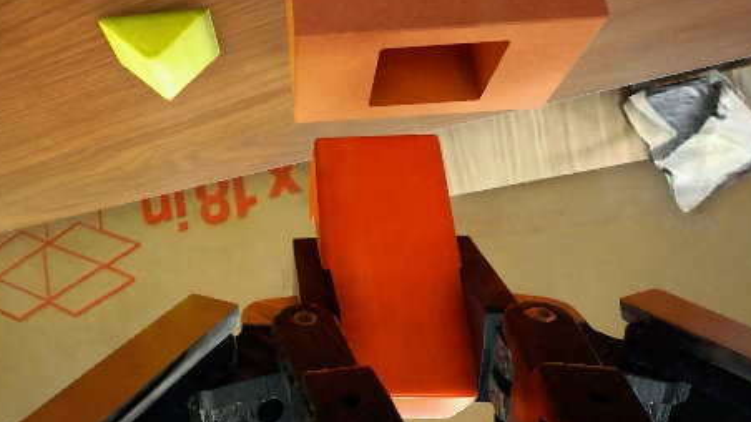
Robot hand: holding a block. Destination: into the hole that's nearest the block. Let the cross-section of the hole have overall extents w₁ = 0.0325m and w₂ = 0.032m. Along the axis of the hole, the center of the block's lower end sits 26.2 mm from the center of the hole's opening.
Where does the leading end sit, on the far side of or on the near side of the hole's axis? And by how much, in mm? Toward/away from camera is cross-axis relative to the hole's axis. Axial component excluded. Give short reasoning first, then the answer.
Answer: Leading end at (368,162), hole at (433,76)
Gap along the axis ≈ 26.2 mm
Pushed straight in, it lands at (358,71)
Its miss has a component of 16.4 px to the near side
Scale that way ≈ 1.81 px/mm
Offset = 16.4 / 1.81 = 9.1 mm
So: 9.1 mm to the near side

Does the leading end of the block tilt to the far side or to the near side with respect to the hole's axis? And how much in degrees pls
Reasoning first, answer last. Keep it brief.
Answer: If it were straight, the block would be seen about 68° from end-on
It's seen about 62° from end-on
Its back end leans 68 - 62 = 6° to the near side, so its leading end points to the far side
So: 6° to the far side

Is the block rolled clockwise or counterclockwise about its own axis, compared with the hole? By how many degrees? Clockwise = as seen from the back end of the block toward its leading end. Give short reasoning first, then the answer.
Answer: Across its leading end, its midline runs from (310,164) to (426,160)
Matched to the hole, that would run from (310,165) to (427,159)
So it's rolled about 2° clockwise
So: 2° clockwise

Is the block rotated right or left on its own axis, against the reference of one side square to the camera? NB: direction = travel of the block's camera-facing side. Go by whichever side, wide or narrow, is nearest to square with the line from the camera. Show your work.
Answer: Across its leading end, its midline runs from (310,164) to (426,160)
Square to the camera, that would run from (310,169) to (427,155)
So it's rolled about 10° right
So: right

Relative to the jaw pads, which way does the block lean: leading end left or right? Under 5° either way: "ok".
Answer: ok

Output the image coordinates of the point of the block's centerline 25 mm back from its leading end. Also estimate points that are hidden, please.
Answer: (378,255)

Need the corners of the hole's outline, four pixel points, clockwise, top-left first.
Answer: (380,48), (511,40), (479,100), (367,107)

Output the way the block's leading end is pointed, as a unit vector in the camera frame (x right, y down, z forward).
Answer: [-0.01, -0.89, 0.46]

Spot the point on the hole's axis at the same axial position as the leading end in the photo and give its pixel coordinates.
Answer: (447,165)
